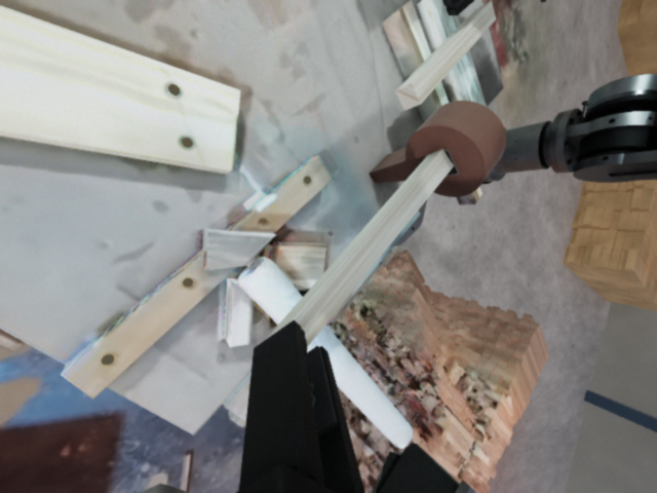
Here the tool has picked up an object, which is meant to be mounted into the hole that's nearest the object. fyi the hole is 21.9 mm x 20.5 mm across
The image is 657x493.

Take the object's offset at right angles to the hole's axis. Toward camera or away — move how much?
3 mm away from the camera.

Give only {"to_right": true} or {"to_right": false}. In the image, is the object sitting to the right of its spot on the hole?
{"to_right": false}

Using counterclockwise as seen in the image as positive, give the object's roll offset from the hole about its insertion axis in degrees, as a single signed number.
10

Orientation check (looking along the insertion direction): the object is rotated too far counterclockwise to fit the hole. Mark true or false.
True

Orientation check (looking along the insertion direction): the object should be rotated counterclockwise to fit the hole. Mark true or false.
False

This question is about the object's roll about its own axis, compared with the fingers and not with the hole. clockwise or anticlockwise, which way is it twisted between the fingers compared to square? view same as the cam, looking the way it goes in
anticlockwise
